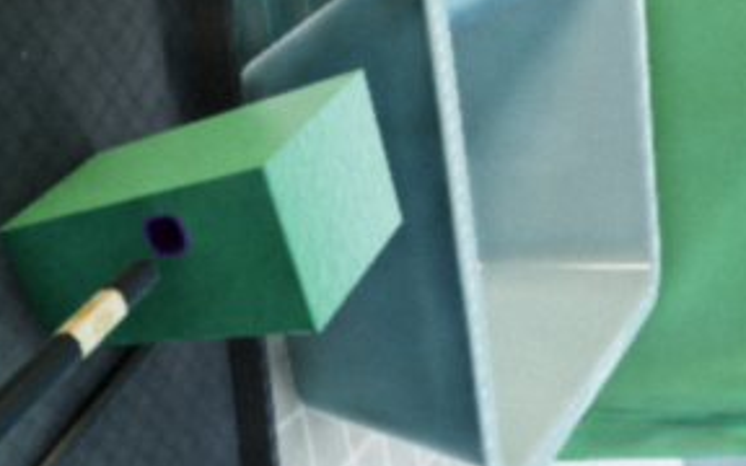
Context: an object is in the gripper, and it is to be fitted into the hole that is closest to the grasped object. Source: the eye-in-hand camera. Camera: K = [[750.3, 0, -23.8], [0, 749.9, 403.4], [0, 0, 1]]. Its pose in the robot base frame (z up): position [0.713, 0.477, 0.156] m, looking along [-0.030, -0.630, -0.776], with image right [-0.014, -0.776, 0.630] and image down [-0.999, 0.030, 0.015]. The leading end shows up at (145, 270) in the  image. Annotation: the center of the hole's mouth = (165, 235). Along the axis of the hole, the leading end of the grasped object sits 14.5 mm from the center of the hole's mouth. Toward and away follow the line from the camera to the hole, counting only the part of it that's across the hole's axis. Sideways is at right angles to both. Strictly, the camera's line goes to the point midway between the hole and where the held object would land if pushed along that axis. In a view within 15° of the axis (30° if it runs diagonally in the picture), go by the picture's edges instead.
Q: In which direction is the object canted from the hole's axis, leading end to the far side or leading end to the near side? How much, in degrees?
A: Far side, 6 deg
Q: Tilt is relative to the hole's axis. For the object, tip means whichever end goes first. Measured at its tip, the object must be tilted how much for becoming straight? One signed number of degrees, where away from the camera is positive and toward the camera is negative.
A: -6°
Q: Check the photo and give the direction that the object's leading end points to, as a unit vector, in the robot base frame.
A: [0.53, -0.84, -0.09]
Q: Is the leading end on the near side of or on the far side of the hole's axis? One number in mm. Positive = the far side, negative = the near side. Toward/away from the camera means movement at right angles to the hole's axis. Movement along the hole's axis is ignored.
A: 0
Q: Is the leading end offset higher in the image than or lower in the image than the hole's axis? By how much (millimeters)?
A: Lower, 3 mm
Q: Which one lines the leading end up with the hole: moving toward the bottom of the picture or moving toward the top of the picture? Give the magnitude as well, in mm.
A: Up, 3 mm
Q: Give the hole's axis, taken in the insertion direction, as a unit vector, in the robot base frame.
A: [0.57, -0.82, 0.00]
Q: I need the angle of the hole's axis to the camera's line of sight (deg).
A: 41 deg
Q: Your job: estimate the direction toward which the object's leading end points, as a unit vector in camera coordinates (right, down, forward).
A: [0.59, -0.56, 0.58]
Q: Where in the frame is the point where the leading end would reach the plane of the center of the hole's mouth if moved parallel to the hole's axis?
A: (174, 242)
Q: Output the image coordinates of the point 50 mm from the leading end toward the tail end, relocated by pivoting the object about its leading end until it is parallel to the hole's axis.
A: (24, 387)
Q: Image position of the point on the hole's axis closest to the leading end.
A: (136, 263)
